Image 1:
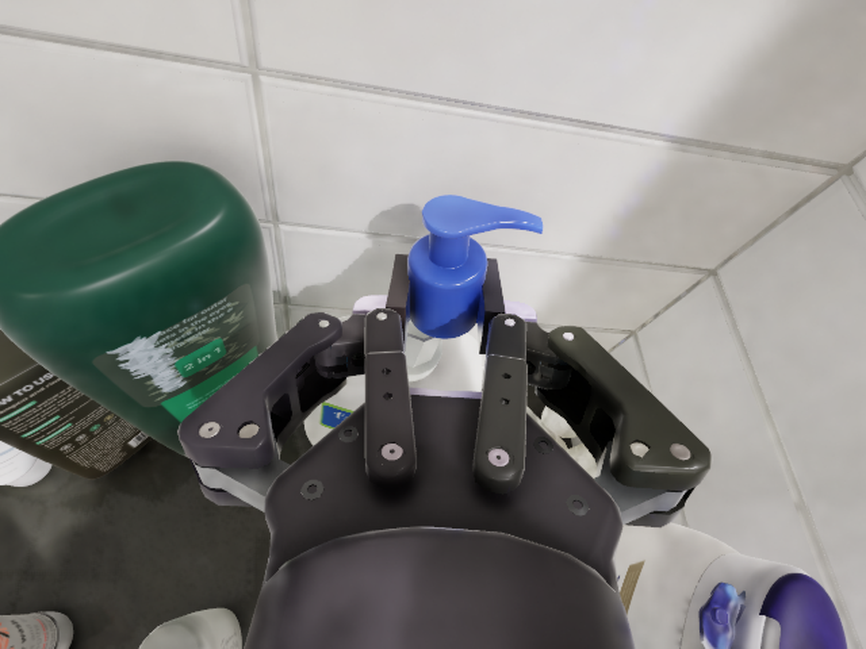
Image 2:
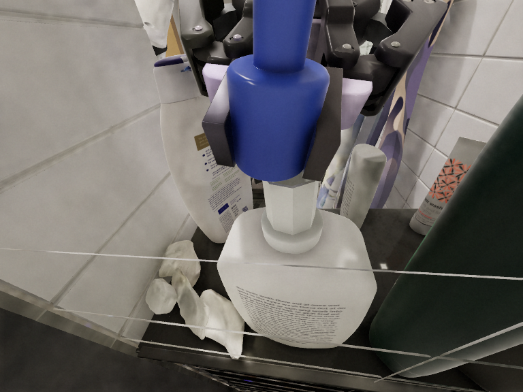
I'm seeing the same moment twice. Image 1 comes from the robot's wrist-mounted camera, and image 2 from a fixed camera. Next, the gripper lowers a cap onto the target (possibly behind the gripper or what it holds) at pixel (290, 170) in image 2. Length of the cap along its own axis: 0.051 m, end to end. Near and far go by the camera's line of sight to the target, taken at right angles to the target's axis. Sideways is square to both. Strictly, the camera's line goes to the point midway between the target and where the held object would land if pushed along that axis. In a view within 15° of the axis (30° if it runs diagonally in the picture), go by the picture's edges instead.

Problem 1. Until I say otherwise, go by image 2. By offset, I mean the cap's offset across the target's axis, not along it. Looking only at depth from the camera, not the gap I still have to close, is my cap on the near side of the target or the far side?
It's on the far side.
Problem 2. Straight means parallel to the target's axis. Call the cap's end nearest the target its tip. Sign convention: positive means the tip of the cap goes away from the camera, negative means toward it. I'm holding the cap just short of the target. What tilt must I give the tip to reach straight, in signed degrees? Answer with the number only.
-11
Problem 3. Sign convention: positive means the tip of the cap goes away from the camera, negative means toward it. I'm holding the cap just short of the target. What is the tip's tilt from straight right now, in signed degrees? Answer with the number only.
11
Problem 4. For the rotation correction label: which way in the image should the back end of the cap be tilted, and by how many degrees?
Left, 9°
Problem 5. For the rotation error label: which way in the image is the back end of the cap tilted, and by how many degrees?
Right, 9°
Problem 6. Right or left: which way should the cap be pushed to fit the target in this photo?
It should be pushed to the right.
